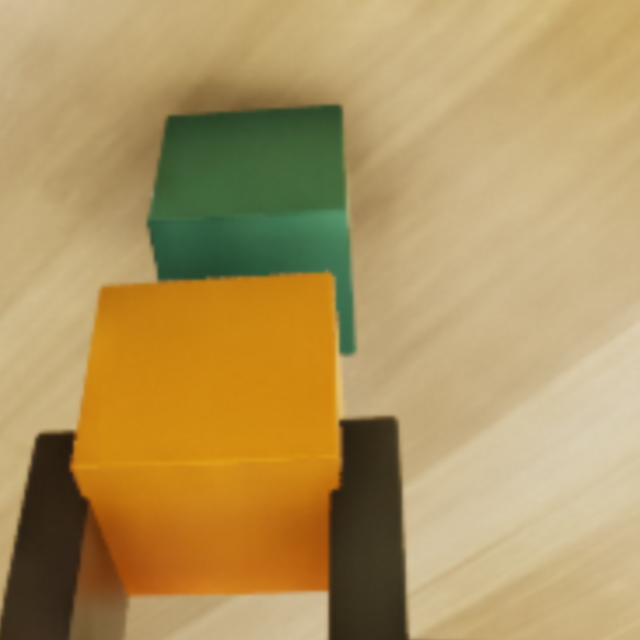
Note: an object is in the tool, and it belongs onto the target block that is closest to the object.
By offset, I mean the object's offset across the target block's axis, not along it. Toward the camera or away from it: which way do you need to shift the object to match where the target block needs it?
Away
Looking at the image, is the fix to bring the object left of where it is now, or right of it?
The fix is to bring it right.
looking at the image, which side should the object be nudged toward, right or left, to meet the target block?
right
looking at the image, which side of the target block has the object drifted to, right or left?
left
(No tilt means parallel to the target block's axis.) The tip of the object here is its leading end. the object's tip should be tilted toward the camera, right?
no
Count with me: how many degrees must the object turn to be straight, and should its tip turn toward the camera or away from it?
5 degrees, away from the camera.
